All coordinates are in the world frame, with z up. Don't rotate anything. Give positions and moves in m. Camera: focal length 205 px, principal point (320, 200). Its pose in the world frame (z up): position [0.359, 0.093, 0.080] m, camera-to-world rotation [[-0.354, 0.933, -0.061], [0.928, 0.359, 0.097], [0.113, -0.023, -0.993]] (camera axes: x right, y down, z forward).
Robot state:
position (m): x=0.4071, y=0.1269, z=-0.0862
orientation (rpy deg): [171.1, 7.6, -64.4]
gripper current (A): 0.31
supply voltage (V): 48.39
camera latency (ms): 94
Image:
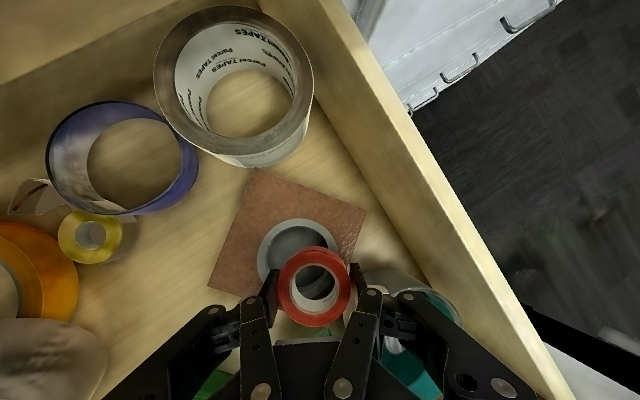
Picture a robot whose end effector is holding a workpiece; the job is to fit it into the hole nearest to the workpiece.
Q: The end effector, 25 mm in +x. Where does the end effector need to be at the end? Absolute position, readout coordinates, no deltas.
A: x=0.4321, y=0.1269, z=-0.0862
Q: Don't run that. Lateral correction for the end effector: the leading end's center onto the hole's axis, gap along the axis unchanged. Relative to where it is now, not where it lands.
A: x=-0.0096, y=-0.0179, z=0.0000
